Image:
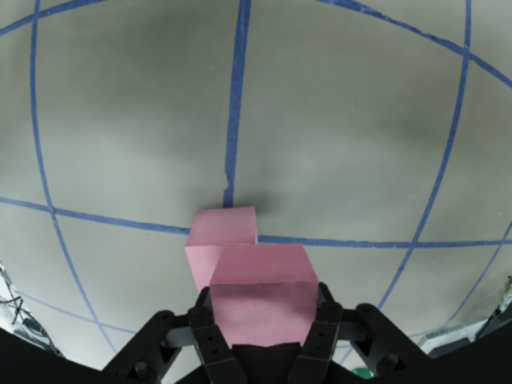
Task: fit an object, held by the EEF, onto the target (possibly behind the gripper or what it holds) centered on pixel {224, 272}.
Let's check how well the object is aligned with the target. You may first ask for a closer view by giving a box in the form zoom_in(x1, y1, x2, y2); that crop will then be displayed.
zoom_in(130, 114, 400, 384)
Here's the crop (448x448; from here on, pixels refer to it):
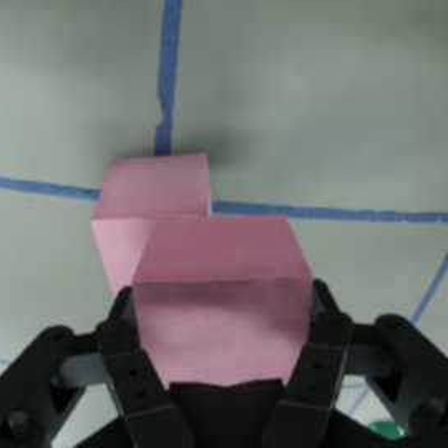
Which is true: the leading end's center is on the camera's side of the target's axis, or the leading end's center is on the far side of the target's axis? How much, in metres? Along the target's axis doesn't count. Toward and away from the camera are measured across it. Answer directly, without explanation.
0.0121 m to the camera's side
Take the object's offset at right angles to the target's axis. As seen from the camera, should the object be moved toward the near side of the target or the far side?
far
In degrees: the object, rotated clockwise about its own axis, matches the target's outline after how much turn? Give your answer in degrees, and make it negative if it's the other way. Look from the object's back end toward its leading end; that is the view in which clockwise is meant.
-2
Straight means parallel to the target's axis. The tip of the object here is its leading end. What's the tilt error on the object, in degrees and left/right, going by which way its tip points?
2° right
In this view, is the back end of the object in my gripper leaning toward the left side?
Yes
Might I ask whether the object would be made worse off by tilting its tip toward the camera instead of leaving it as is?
No
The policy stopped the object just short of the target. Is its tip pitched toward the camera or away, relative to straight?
Its tip is pitched away from the camera.
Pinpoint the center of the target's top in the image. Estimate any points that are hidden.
[156, 262]
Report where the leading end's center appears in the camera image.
[221, 272]
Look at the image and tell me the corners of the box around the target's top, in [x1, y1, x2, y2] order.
[88, 213, 216, 300]
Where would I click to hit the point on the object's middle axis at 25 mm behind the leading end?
[222, 300]
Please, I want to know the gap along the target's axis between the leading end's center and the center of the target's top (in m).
0.0172
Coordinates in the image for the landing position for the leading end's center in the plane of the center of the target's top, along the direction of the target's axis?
[220, 248]
